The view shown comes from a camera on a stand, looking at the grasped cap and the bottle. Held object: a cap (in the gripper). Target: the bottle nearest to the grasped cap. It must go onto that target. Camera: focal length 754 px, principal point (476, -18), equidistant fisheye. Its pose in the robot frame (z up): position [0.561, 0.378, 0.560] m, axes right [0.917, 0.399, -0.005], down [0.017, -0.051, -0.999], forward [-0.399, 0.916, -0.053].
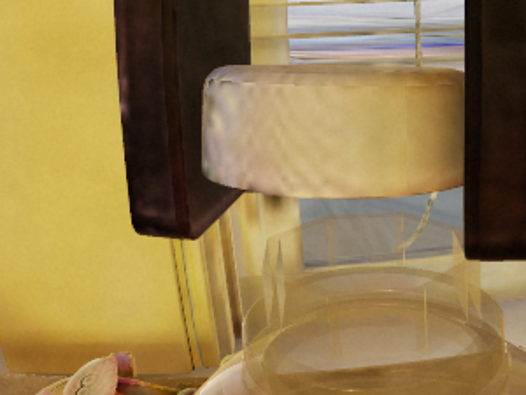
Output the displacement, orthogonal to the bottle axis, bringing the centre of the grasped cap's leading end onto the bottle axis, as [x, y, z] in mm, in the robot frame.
[3.0, 0.2, 0.0]
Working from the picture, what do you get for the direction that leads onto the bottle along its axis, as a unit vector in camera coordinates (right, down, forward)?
[0.01, 1.00, 0.05]
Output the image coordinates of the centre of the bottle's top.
(369, 249)
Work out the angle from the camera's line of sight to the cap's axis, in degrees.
81°
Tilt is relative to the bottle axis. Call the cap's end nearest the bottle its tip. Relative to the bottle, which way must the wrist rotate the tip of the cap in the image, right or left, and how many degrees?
Right, 2 degrees
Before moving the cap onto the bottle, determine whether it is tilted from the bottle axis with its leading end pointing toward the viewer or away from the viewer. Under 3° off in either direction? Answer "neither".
toward
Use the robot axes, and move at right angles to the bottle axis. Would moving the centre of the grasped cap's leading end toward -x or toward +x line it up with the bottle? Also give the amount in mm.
+x, 3.0 mm
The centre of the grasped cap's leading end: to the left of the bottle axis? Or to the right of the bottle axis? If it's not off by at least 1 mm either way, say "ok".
left
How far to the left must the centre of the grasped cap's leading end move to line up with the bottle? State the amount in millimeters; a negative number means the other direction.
-2.6
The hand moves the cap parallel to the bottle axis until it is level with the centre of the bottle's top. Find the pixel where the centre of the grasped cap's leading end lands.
(344, 245)
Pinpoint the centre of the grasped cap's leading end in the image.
(341, 172)
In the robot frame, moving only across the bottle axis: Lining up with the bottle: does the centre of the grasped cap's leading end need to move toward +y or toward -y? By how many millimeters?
+y, 0.2 mm
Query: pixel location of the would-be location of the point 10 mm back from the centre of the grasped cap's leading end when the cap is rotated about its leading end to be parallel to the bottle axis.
(337, 79)
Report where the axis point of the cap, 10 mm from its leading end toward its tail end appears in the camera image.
(340, 78)
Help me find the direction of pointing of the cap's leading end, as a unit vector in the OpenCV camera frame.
[0.00, 1.00, -0.09]
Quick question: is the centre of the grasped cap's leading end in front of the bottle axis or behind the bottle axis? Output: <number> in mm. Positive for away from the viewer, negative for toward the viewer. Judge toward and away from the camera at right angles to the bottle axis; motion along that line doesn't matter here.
1.5
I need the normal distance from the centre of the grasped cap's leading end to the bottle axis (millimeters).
3.0 mm
